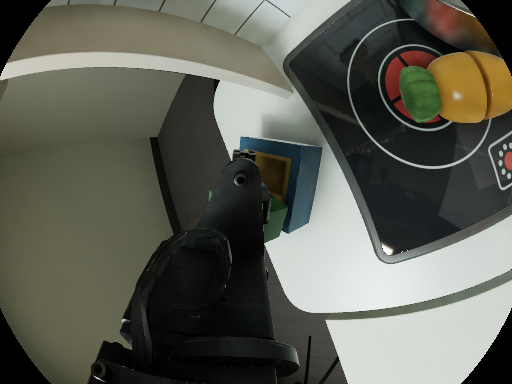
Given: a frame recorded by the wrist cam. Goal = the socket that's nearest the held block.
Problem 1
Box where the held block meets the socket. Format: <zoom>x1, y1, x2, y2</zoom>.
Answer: <zoom>210, 120, 380, 290</zoom>
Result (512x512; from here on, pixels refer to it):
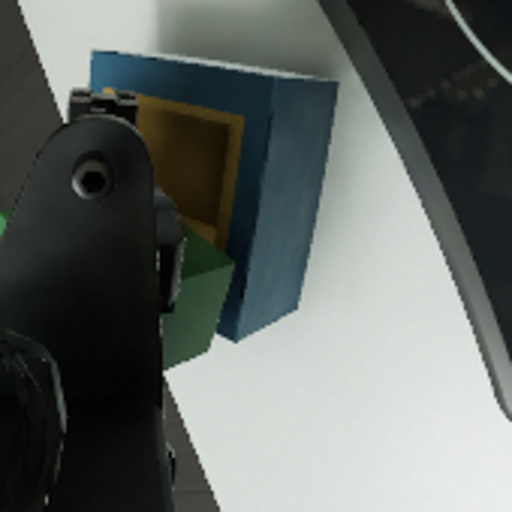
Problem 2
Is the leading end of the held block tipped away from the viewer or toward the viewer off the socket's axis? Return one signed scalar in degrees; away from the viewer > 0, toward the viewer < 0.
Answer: -8
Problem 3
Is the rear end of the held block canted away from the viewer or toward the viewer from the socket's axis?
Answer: Away
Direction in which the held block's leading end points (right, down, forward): [0.79, -0.17, 0.59]
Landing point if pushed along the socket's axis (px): (189,261)
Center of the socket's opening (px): (159,166)
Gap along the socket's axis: 7 mm
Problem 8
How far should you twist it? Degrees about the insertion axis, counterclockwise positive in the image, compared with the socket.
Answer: +11
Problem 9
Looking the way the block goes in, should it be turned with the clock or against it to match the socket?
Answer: Against it
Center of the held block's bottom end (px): (170,266)
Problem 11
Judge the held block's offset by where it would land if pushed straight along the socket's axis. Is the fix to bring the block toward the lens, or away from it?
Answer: Away from the lens, 3 mm.
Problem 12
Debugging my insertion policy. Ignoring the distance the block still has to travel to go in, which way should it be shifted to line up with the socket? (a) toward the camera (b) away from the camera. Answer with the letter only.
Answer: b
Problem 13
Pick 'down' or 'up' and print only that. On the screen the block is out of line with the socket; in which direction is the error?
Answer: down
